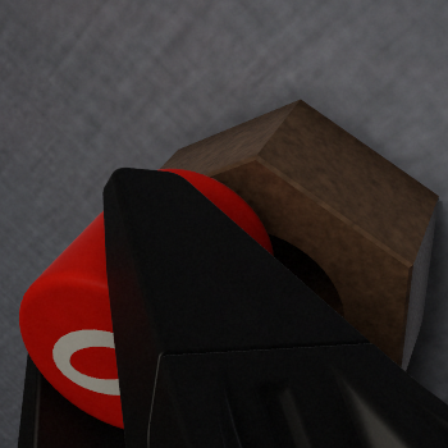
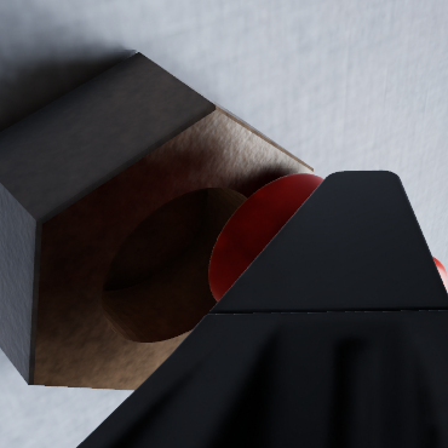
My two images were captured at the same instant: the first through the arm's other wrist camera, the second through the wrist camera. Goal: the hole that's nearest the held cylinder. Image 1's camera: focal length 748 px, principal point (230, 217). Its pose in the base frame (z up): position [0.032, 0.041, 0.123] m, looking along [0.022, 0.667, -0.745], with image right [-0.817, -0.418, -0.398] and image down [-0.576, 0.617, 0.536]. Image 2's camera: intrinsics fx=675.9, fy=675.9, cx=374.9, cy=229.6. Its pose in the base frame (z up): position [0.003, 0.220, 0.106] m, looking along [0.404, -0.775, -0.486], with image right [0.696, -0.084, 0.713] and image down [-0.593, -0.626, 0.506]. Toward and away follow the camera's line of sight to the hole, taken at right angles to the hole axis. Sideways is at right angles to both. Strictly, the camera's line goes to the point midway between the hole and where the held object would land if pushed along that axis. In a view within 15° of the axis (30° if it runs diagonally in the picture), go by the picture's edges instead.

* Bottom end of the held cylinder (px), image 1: (195, 240)
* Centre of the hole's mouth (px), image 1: (260, 301)
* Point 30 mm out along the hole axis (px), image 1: (181, 433)
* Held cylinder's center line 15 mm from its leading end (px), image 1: (152, 297)
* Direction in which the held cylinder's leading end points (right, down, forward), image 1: [0.39, -0.54, 0.75]
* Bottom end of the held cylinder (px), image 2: (273, 241)
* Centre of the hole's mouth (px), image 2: (187, 267)
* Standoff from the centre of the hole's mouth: 2.5 mm
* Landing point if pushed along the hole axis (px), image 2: (264, 234)
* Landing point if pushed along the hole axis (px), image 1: (201, 232)
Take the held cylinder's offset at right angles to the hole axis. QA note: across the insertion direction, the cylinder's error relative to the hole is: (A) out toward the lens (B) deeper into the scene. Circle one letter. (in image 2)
B
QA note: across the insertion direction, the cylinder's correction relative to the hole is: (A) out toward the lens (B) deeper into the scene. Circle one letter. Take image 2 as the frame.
A
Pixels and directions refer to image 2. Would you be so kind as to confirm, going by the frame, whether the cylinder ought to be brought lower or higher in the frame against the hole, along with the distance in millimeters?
Lower, 12.6 mm
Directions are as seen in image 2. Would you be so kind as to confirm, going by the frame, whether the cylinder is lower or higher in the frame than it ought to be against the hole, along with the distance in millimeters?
Higher, 12.6 mm
